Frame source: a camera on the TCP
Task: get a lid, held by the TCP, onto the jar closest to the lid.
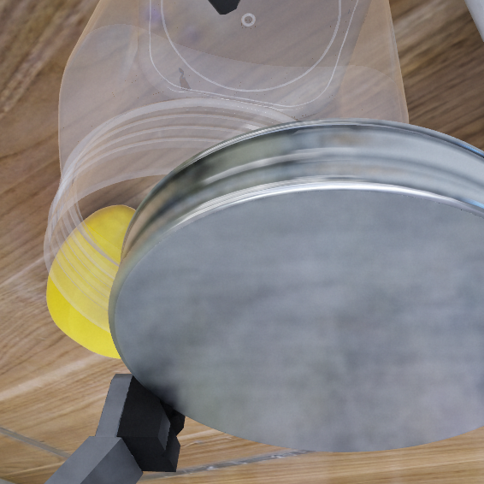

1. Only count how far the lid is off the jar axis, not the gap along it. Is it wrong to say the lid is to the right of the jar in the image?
No
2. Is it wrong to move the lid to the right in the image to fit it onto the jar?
Yes
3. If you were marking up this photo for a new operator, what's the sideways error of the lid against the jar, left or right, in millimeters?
Right, 26 mm
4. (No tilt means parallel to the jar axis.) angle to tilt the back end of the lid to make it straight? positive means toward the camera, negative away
-6°
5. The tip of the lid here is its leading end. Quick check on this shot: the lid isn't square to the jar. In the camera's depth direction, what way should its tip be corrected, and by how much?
Toward the camera, 6°
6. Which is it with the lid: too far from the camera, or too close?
Too close to the camera, 12 mm.
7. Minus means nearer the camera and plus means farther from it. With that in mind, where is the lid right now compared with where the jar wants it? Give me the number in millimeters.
-12 mm
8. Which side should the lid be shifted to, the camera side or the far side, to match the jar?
The far side, 12 mm.
